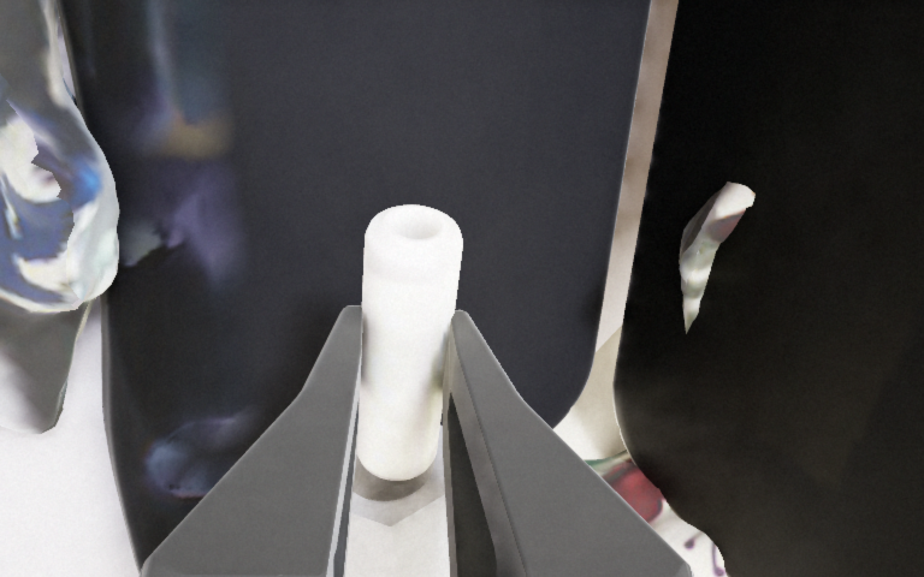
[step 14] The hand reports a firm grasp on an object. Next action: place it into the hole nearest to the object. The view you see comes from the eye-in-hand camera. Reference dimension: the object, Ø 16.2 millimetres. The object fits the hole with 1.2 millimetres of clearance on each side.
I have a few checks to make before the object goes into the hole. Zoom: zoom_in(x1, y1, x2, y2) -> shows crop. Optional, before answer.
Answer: zoom_in(190, 200, 530, 540)
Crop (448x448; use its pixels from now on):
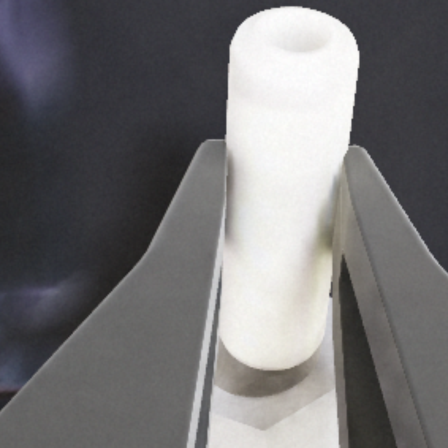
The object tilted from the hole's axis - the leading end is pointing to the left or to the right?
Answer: left
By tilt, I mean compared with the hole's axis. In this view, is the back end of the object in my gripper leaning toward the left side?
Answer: No
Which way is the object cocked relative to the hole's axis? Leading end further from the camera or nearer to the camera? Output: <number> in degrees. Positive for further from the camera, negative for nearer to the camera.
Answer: 2
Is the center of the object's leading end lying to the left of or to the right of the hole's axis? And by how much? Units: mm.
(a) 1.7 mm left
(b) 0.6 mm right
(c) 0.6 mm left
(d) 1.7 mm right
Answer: d
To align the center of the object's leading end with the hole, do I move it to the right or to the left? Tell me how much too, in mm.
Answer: 1.7 mm left
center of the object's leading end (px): (270, 337)
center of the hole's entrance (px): (261, 348)
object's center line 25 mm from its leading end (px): (280, 221)
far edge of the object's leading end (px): (263, 301)
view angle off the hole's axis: 41°
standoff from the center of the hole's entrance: 2.5 mm
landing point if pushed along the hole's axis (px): (272, 348)
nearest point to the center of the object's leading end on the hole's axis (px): (259, 338)
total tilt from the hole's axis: 10°
